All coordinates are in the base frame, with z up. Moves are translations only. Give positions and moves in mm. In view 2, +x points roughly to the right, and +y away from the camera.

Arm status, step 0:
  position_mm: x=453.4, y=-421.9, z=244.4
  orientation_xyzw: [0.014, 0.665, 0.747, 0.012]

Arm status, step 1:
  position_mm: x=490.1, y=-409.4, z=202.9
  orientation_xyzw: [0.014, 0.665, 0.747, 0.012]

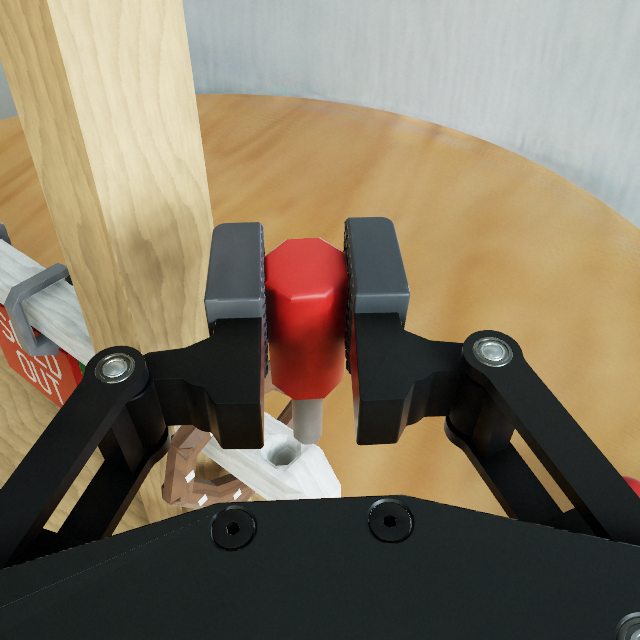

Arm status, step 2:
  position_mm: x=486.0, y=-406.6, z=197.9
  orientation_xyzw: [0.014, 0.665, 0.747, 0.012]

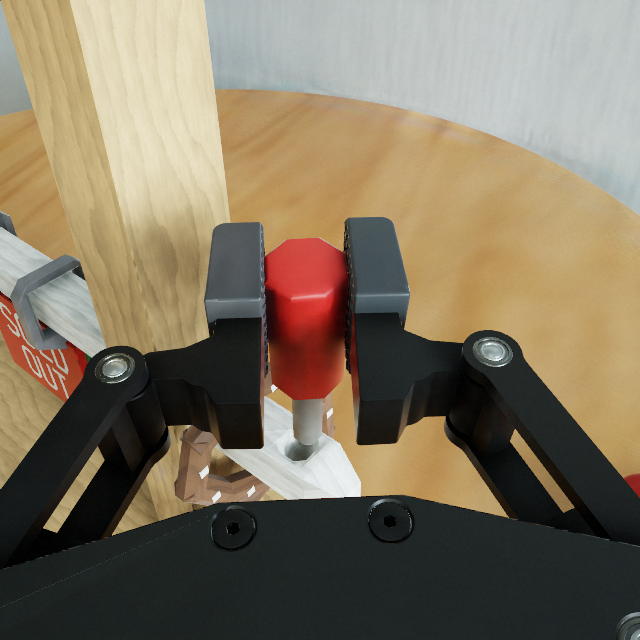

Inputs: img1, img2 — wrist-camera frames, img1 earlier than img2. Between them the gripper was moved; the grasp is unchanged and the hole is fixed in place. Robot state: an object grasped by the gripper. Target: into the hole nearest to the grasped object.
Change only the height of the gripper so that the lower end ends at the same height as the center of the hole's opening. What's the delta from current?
x=0.0, y=0.0, z=-7.9
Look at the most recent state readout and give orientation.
[0.014, 0.665, 0.747, 0.012]
